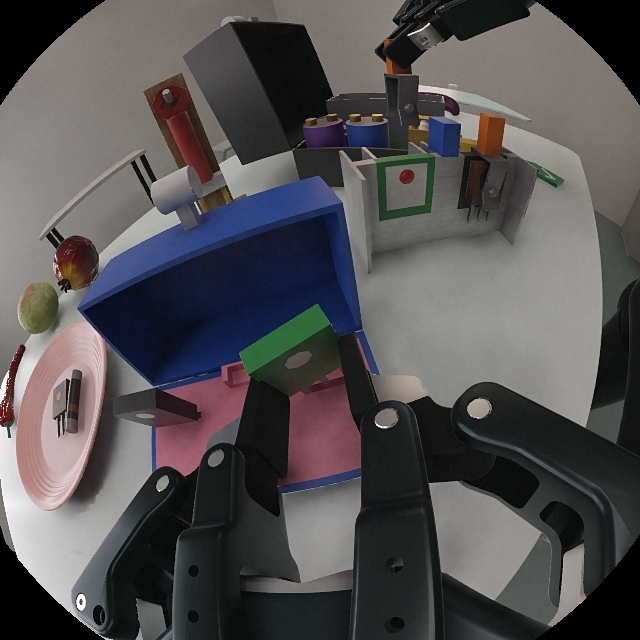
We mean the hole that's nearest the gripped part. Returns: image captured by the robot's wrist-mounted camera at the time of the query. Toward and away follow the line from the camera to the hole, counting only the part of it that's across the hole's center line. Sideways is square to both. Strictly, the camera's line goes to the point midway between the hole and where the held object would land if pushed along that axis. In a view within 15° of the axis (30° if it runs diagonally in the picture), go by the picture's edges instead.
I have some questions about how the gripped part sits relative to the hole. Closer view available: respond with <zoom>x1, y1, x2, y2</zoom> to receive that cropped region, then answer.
<zoom>230, 280, 360, 410</zoom>
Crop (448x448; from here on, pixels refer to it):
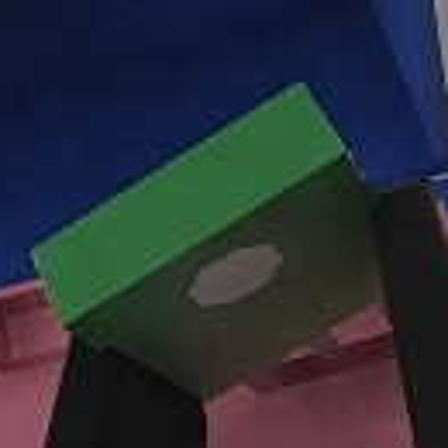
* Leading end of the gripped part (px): [336, 352]
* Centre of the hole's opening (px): [337, 360]
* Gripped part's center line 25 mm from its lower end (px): [281, 300]
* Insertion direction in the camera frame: [0.17, 0.56, 0.81]
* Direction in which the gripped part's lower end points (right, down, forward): [0.28, 0.45, 0.85]
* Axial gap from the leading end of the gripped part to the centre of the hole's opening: 3 mm
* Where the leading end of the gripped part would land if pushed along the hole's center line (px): [339, 359]

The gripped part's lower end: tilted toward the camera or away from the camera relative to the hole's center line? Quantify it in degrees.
4 deg away

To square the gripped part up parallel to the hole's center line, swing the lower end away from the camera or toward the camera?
Toward

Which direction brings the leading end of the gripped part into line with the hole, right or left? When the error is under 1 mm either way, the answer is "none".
none

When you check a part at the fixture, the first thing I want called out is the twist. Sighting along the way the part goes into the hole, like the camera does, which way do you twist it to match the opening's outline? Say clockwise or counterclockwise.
clockwise

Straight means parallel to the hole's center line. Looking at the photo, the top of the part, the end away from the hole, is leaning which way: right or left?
left

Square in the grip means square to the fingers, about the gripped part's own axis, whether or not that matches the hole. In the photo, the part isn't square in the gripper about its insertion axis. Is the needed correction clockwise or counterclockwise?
Clockwise
